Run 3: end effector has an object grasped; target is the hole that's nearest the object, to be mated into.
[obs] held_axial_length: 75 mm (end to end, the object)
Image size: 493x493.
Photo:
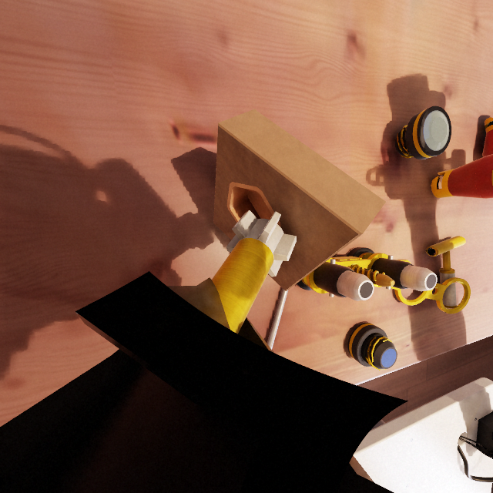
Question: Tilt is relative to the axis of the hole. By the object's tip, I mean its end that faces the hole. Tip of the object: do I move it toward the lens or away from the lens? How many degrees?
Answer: Toward the lens, 16.2°
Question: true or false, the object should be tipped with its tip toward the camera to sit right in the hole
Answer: true
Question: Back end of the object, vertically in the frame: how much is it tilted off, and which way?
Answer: 10.8°, down
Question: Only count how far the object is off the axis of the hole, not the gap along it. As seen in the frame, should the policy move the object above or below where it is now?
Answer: Above
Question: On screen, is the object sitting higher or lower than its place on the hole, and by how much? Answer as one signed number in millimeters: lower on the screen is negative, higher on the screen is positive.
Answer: -15 mm
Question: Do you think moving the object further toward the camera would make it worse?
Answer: Yes
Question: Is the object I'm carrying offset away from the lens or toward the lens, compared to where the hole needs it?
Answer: It's offset toward the lens.
